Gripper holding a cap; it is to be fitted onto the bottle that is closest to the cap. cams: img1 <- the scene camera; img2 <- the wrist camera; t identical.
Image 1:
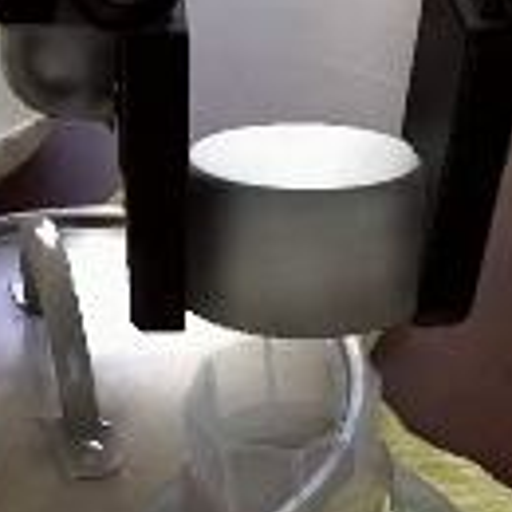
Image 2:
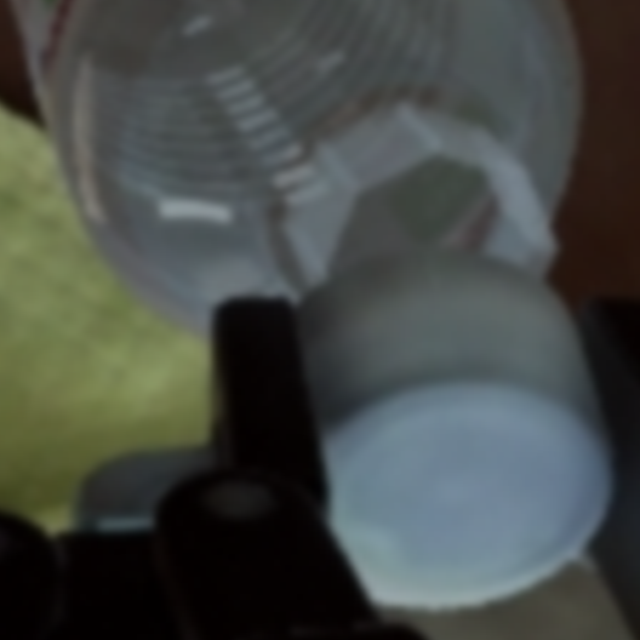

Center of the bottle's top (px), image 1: (280, 391)
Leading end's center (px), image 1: (299, 294)
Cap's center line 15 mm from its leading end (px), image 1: (304, 169)
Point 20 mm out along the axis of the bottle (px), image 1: (272, 253)
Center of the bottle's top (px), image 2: (436, 259)
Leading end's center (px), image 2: (419, 371)
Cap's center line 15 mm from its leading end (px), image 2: (445, 485)
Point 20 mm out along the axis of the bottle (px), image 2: (504, 346)
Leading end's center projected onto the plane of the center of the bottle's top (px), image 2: (395, 335)
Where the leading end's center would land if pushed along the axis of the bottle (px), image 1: (301, 347)

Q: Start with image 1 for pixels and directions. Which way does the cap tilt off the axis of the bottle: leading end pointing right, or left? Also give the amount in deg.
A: Left, 5 degrees

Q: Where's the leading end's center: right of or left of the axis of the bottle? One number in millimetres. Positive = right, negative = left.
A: 2.9

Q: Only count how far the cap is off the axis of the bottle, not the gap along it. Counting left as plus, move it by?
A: 2.9 mm

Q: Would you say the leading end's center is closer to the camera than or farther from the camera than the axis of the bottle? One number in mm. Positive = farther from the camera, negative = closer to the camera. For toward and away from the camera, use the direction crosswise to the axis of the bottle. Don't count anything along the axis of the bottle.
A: 8.2

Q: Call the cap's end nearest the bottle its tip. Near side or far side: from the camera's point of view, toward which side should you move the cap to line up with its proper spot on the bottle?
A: Near side

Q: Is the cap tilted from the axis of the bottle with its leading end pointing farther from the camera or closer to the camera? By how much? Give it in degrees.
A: Closer, 16 degrees

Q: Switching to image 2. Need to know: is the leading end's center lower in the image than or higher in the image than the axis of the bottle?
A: Lower

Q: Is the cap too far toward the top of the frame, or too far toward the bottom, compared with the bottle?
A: Too far toward the bottom
